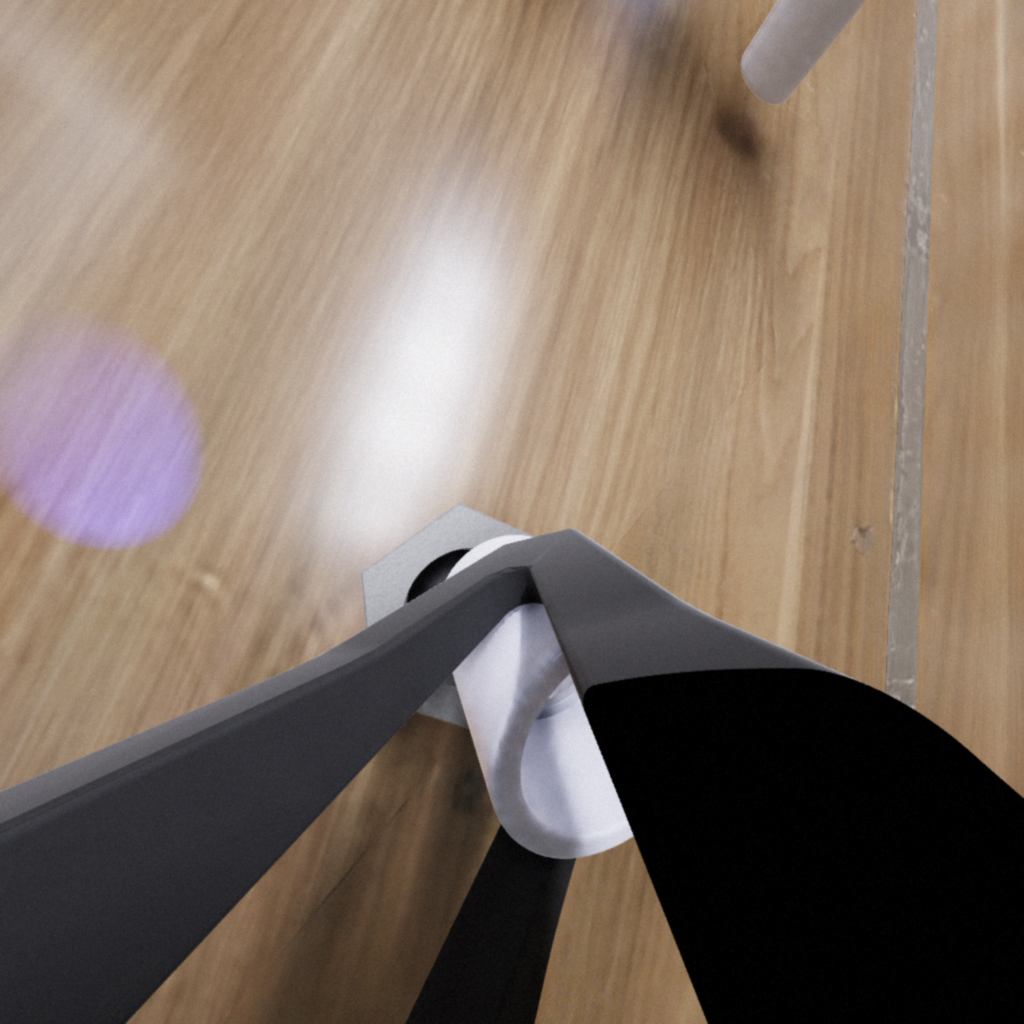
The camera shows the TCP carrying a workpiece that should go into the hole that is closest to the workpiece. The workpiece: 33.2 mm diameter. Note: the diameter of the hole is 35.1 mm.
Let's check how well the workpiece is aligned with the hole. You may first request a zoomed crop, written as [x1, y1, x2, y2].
[340, 410, 700, 770]
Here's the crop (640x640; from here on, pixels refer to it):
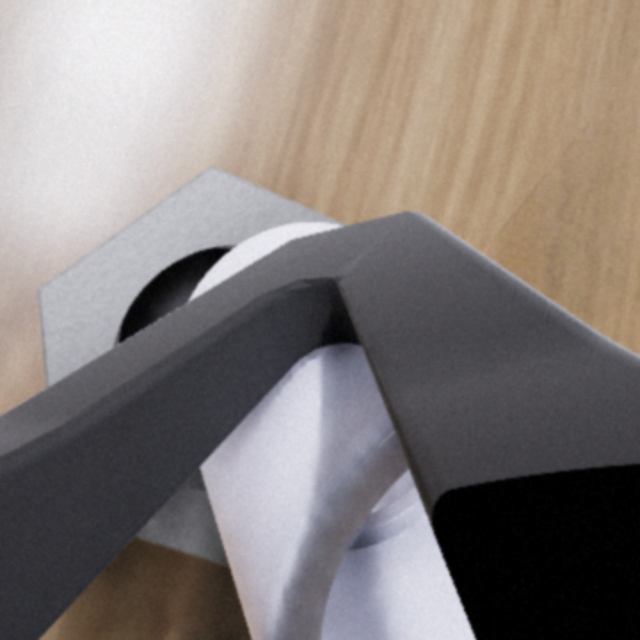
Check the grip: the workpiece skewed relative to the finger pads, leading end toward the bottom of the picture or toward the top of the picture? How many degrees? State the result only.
0 deg
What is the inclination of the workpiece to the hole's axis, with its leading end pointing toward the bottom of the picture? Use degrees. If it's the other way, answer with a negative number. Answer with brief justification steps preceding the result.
Leading end at (298, 341)
20 mm back along its center line: (362, 420)
If it were straight, that would be at (344, 366)
The difference has a component of 57.2 px toward the bottom of the picture
At about 10.14 px/mm, that's 57.2 / 10.14 = 5.6 mm
Its rear end leans asin(5.6 / 20) = 16° that way, so its leading end points toward the top of the picture
Answer: -16
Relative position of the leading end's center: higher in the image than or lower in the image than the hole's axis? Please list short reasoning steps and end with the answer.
Leading end at (298, 341), hole at (235, 365)
Gap along the axis ≈ 10.9 mm
Pushed straight in, it lands at (281, 332)
Its miss has a component of 31.9 px toward the top of the picture
Scale that way ≈ 6.93 px/mm
Offset = 31.9 / 6.93 = 4.6 mm
Answer: Higher
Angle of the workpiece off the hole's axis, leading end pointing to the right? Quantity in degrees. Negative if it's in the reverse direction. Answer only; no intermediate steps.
-6
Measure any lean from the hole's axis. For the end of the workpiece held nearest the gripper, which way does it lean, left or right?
right
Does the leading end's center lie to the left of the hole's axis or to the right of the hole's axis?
Right
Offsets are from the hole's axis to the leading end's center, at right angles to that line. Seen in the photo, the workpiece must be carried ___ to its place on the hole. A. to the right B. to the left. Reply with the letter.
B
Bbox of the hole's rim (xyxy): [110, 245, 349, 492]
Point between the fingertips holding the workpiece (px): (415, 385)
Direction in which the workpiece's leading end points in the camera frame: [-0.34, -0.17, 0.93]
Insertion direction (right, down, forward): [-0.25, 0.12, 0.96]
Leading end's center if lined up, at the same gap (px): (247, 379)
